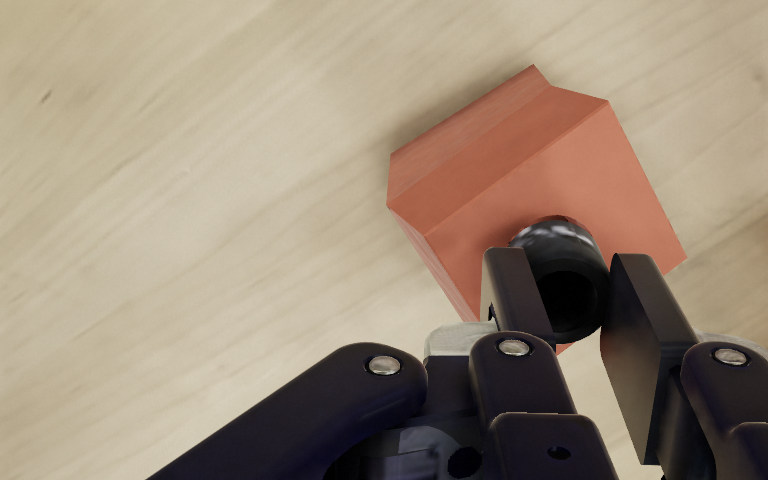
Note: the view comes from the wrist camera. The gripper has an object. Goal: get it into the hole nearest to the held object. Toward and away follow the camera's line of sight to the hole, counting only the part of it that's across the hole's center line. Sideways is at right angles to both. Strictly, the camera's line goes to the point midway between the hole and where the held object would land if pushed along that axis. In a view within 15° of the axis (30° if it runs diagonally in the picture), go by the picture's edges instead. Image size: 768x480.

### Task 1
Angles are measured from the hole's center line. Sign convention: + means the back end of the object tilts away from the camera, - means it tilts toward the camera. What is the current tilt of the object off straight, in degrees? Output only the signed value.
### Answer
-13
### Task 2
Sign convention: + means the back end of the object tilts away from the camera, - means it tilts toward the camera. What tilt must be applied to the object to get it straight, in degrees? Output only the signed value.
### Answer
+13
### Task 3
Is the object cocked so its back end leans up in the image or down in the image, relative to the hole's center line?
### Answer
down
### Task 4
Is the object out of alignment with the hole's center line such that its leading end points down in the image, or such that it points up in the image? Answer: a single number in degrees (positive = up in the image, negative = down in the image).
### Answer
16
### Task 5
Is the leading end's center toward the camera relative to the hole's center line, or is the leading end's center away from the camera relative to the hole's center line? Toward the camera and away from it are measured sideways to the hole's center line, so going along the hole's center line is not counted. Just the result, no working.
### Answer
toward
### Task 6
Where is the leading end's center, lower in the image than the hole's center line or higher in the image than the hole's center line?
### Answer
higher
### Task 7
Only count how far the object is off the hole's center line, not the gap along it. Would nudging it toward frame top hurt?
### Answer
Yes
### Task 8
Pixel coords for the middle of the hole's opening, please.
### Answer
(548, 267)
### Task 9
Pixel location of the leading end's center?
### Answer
(551, 265)
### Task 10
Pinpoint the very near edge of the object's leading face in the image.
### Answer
(513, 236)
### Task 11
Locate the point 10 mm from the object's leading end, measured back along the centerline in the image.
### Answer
(557, 286)
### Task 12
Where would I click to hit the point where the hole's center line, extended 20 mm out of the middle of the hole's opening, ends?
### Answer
(595, 299)
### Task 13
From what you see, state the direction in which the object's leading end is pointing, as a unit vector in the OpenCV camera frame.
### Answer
[0.05, -0.39, 0.92]
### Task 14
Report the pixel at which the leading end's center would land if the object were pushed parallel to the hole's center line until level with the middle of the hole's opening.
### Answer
(536, 255)
